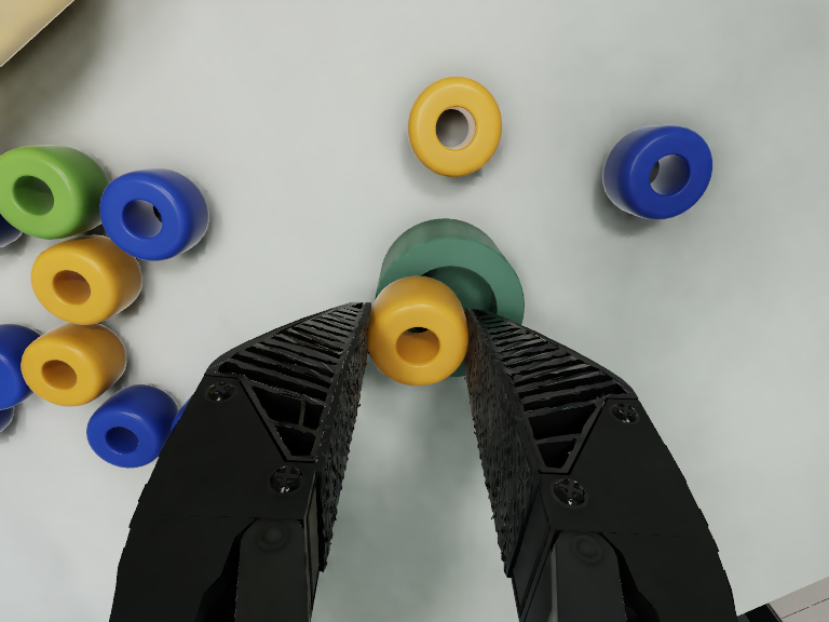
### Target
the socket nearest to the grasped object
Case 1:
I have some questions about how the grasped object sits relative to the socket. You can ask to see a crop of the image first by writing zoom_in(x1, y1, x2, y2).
zoom_in(220, 150, 520, 450)
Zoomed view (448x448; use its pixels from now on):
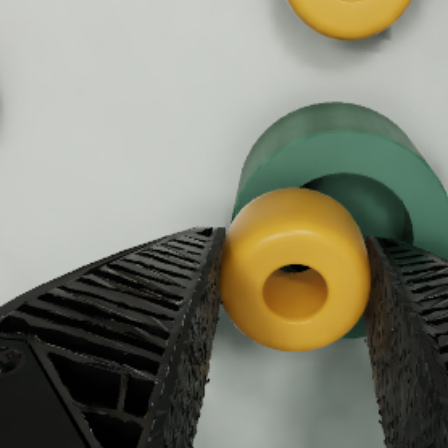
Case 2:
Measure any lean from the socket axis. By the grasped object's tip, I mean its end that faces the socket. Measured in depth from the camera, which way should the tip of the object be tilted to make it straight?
Away from the camera
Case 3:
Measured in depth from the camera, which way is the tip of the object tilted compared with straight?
Toward the camera
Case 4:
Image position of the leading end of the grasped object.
(293, 246)
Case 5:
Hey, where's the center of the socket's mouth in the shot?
(342, 241)
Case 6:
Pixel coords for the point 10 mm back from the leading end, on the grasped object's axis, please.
(294, 269)
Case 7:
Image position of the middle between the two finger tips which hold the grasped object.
(294, 250)
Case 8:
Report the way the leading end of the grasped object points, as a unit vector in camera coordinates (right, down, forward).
[-0.01, -0.44, 0.90]
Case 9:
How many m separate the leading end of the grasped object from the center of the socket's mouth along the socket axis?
0.001 m
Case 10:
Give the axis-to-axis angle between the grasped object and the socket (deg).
5°
